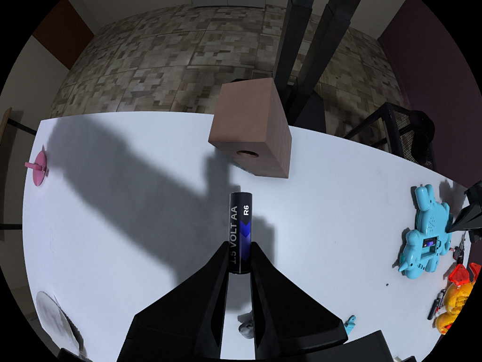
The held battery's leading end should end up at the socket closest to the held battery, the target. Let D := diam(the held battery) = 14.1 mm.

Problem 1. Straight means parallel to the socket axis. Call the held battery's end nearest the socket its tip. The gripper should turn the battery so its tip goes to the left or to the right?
So the tip goes to the right.

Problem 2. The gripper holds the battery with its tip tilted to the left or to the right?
The tip is tilted to the left.

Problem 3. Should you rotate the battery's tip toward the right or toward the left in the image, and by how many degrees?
Toward the right, 8°

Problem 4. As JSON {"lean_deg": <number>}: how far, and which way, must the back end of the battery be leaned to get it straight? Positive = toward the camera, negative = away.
{"lean_deg": -6}
